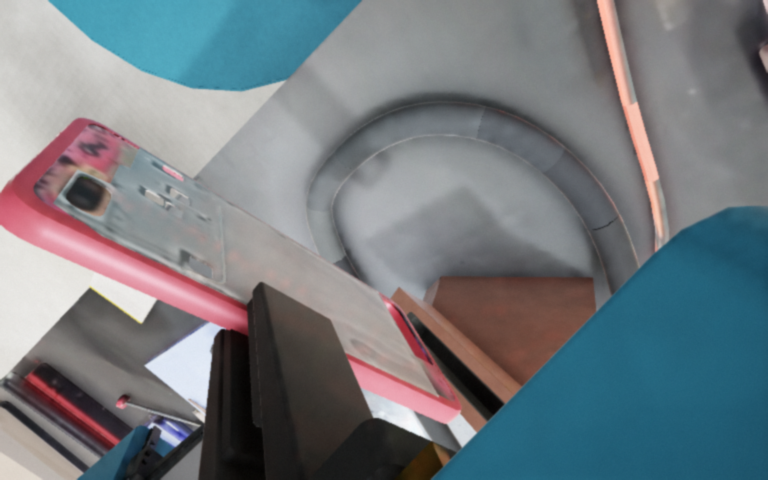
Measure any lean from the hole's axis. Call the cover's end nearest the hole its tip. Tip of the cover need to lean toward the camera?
No

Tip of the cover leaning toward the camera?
Yes

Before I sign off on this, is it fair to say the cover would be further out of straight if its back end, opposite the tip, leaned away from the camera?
Yes

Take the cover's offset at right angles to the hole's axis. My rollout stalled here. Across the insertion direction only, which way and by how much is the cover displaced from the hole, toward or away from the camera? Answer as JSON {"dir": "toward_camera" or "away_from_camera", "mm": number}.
{"dir": "toward_camera", "mm": 8.6}

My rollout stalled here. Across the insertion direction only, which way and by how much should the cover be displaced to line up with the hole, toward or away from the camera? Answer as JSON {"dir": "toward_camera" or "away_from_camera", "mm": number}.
{"dir": "away_from_camera", "mm": 8.6}

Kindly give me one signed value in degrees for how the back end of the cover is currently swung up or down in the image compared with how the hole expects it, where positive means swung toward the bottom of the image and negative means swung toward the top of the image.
-2.3°

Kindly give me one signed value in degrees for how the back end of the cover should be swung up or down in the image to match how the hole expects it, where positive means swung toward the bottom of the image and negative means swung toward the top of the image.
+2.3°

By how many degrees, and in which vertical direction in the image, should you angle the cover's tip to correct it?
2.3° up

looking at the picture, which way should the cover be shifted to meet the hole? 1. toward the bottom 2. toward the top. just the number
2

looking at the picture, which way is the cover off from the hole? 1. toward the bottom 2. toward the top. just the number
1

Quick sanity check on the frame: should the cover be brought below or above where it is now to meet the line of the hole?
Above

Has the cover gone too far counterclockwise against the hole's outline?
No

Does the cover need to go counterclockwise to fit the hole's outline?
Yes

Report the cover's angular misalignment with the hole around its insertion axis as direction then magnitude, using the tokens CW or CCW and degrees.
CW 8.0
